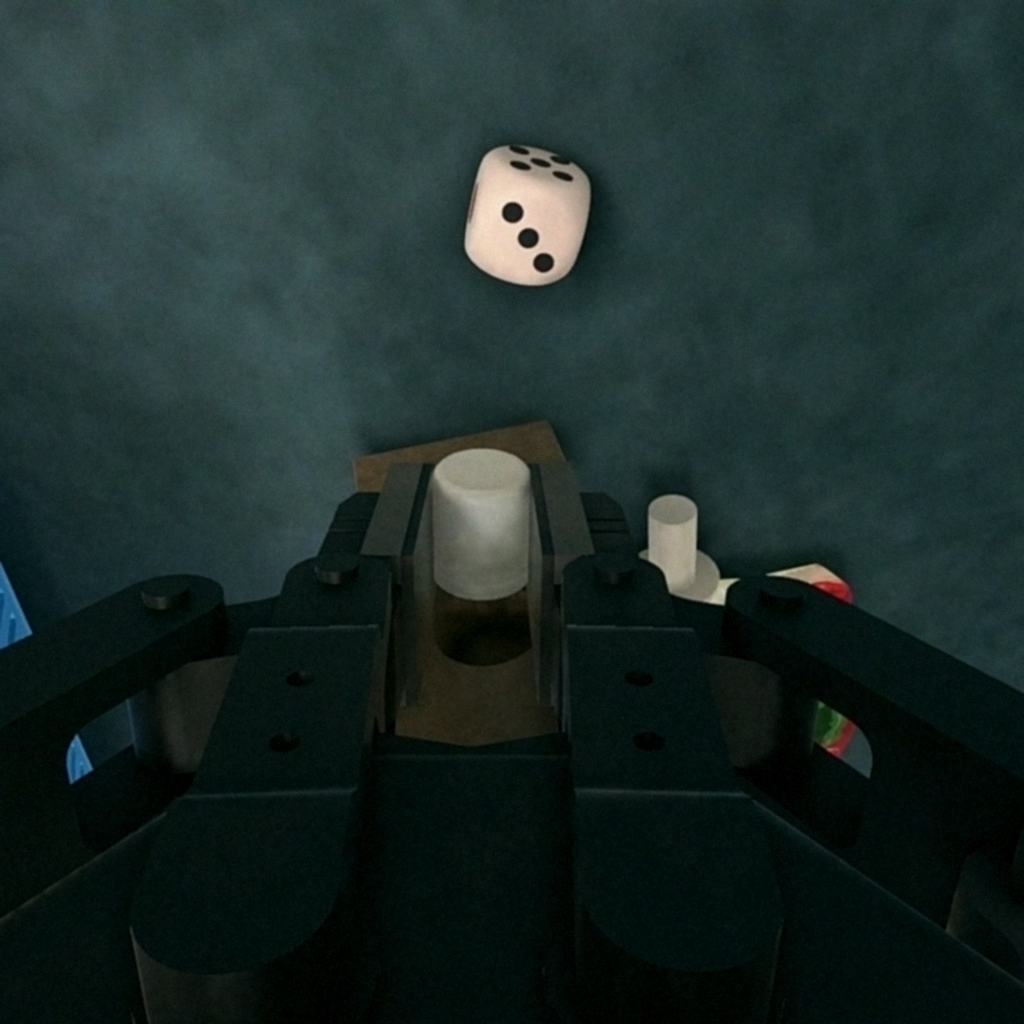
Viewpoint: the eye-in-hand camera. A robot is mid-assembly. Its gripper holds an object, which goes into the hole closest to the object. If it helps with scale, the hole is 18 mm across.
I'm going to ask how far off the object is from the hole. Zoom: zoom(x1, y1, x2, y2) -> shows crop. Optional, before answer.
zoom(340, 450, 650, 760)
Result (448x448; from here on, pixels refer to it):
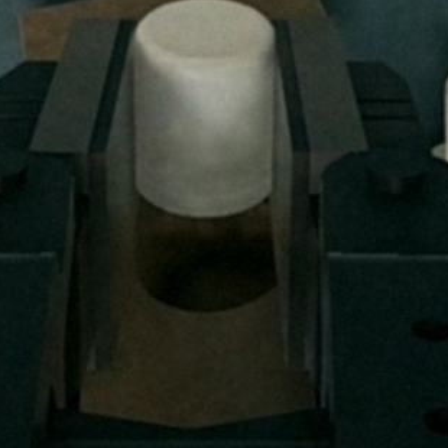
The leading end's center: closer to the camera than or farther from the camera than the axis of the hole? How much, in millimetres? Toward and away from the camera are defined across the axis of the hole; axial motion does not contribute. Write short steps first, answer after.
Leading end at [205, 172], hole at [213, 250]
Gap along the axis ≈ 5.8 mm
Pushed straight in, it lands at [211, 209]
Its miss has a component of 40.9 px farther from the camera
Scale that way ≈ 6.25 px/mm
Offset = 40.9 / 6.25 = 6.5 mm
Answer: farther, 6.5 mm
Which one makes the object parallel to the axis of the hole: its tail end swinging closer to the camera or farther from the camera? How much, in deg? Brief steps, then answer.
If it were straight, the object would be seen about 48° from end-on
It's seen about 53° from end-on
Its tail end leans 53 - 48 = 5° farther from the camera, so its leading end points closer to the camera
Answer: closer, 5°
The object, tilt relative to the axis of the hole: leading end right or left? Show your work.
Leading end at [205, 172]
10 mm back along its center line: [205, 98]
If it were straight, that would be at [193, 104]
The difference has a component of 12.1 px right
At about 9.31 px/mm, that's 12.1 / 9.31 = 1.3 mm
Its tail end leans asin(1.3 / 10) = 7° that way, so its leading end points left
Answer: left
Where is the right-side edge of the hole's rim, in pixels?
[294, 236]
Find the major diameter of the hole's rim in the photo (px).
163 px
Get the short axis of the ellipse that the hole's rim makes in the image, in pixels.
116 px
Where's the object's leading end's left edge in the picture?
[132, 177]
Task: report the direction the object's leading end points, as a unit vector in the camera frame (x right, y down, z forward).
[-0.02, 0.83, 0.55]
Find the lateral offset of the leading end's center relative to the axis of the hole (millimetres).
6.6 mm
